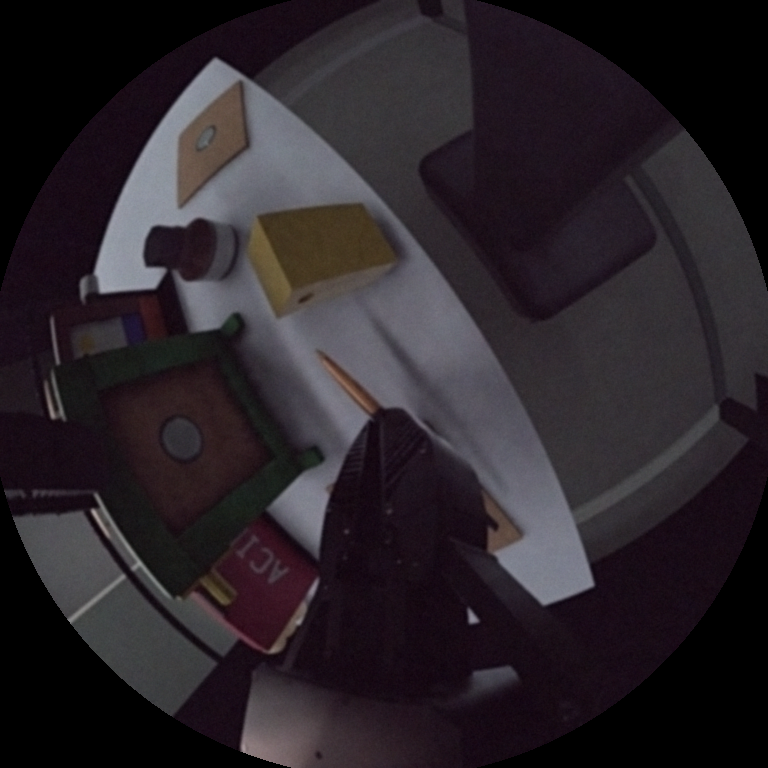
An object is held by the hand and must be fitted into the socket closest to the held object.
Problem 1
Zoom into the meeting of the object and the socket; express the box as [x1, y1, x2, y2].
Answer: [230, 270, 380, 420]
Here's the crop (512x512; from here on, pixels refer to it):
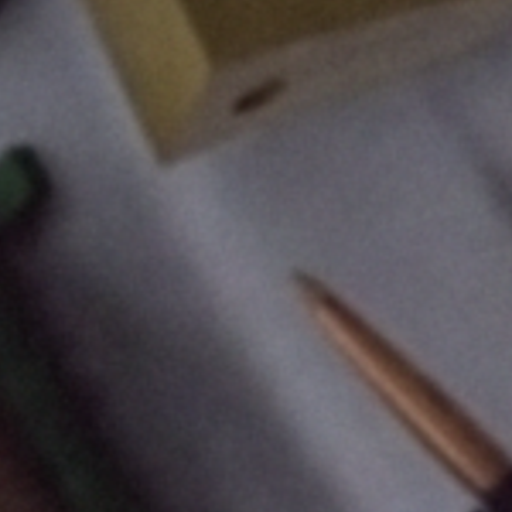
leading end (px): (291, 271)
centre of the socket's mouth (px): (259, 96)
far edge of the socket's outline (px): (262, 105)
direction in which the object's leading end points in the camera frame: [-0.69, -0.71, -0.13]
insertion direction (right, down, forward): [-0.47, -0.88, -0.10]
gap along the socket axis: 22.5 mm
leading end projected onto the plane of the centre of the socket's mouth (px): (221, 134)
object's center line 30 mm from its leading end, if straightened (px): (393, 459)
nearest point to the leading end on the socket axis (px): (334, 240)
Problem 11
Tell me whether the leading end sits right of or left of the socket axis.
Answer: left
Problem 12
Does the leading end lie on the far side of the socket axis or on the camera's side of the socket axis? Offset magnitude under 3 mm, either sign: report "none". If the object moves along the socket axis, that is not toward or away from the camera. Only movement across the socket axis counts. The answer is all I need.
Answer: far side
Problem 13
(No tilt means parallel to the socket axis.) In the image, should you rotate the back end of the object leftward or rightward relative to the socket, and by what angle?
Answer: Leftward, 16°
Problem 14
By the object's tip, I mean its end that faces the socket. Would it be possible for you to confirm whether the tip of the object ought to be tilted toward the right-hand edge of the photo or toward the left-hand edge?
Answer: It ought to be tilted toward the right-hand edge.
